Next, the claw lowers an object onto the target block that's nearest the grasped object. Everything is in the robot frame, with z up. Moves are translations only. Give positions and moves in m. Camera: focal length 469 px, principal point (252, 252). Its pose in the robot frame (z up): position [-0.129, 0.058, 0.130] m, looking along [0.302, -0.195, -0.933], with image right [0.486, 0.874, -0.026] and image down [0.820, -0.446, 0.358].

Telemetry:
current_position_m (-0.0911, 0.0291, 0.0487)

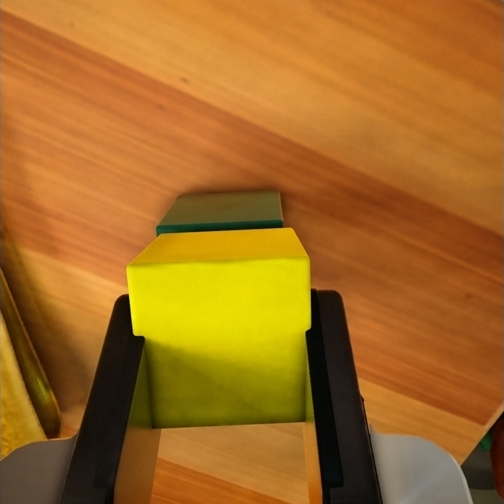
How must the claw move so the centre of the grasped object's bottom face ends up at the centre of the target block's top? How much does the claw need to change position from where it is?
(-0.0011, -0.0016, -0.0060)
